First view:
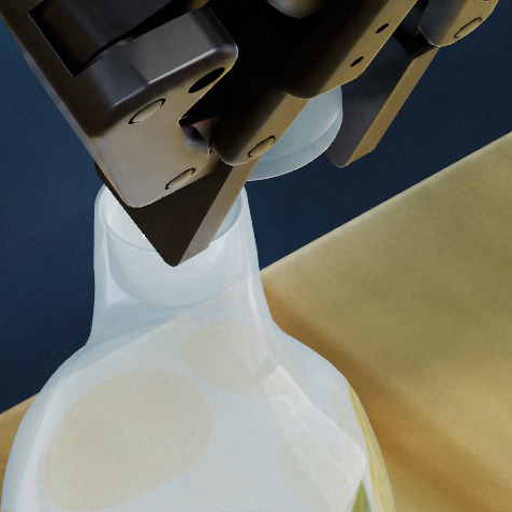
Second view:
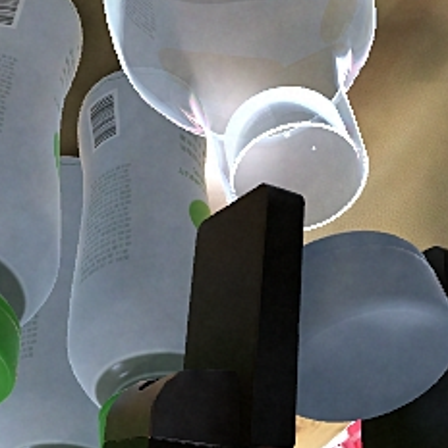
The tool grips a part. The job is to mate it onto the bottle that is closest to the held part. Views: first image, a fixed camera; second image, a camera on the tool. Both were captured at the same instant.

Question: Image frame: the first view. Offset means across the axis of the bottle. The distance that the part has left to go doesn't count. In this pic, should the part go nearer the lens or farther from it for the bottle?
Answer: Farther

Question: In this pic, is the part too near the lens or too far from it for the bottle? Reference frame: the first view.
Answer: Too near

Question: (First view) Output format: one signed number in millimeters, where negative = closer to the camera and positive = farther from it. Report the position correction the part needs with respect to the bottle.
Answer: 0.9

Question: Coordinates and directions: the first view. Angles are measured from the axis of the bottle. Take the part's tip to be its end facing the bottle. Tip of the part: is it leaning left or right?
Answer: Right.

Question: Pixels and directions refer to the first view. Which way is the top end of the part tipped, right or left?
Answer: It's tipped left.

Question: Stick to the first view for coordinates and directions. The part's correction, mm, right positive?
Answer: -13.1 mm

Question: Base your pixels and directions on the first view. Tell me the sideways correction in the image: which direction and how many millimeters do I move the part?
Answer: Left, 13.1 mm

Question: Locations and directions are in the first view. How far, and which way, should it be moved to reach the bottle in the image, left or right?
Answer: 13.1 mm left

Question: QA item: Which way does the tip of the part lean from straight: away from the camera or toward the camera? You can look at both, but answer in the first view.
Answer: The tip leans 2° toward the camera.

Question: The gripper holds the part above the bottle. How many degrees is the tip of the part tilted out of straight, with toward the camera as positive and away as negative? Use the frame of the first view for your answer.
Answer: +2°

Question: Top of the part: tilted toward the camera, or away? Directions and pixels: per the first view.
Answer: Away
